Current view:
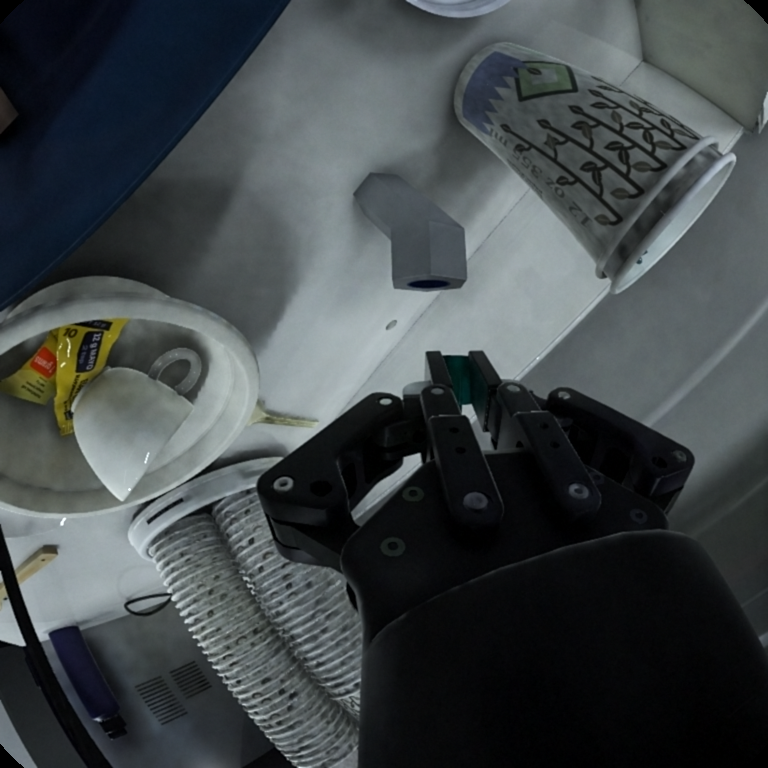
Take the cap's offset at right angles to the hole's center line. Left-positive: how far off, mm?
-11 mm
